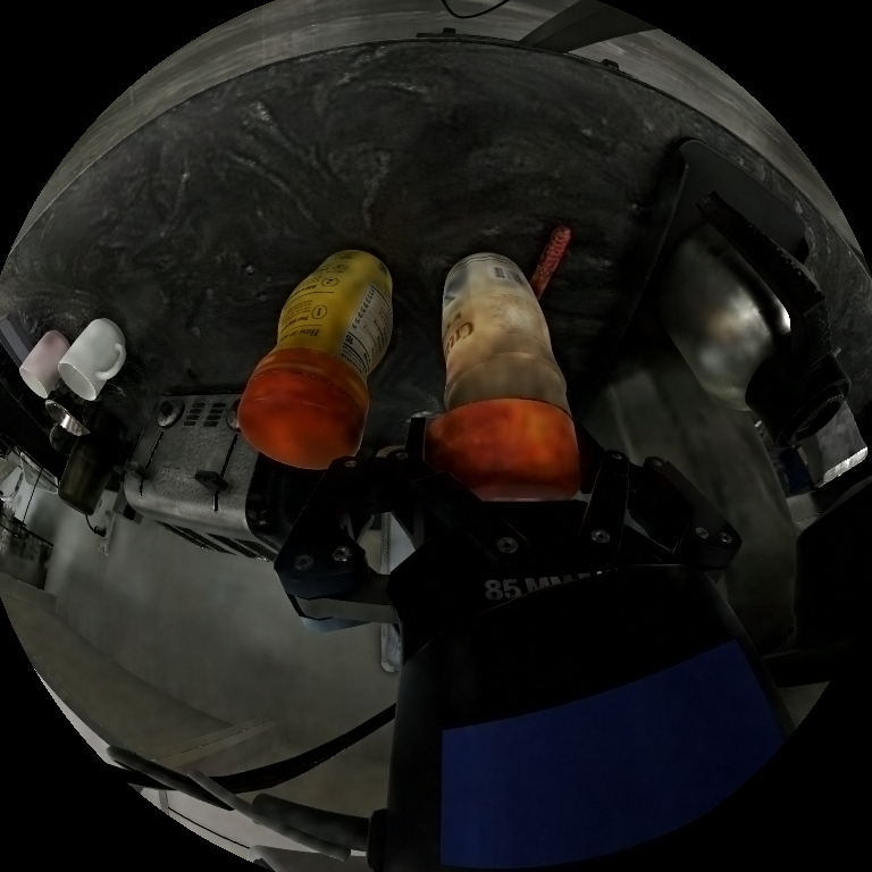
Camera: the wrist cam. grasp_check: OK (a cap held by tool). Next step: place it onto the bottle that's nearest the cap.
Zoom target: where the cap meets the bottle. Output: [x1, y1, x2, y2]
[300, 310, 600, 610]
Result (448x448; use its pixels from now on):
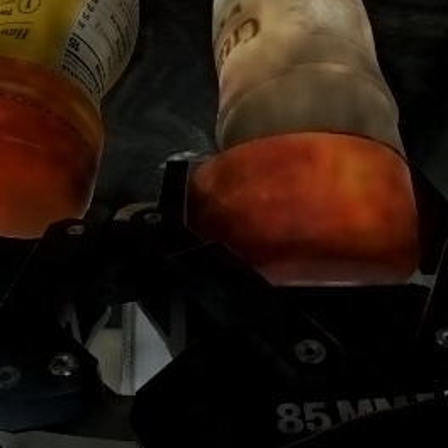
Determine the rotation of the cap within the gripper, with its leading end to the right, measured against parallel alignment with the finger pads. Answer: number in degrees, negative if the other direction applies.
0
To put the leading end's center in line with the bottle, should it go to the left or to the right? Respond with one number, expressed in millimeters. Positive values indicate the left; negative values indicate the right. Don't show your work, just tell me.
-6.8
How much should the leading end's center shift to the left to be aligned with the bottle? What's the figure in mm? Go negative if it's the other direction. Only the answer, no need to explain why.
-6.8
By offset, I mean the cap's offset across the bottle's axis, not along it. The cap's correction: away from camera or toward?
Away from the camera.
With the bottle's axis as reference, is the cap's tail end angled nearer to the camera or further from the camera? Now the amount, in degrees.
7 degrees further
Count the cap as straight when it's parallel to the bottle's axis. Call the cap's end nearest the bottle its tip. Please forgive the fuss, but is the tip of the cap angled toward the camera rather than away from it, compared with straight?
Yes
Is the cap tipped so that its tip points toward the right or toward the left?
Its tip points toward the right.
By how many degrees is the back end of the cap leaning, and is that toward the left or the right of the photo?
2°, toward the left.
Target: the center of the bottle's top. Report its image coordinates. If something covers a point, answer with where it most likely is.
(317, 194)
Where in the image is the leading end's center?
(298, 193)
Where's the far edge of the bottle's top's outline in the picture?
(321, 238)
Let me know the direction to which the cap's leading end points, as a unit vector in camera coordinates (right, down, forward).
[0.02, -0.89, 0.45]
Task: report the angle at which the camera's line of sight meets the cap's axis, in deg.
64
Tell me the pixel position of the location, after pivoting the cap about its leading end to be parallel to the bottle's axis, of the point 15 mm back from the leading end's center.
(302, 233)
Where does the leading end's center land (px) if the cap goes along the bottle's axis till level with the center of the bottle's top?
(295, 175)
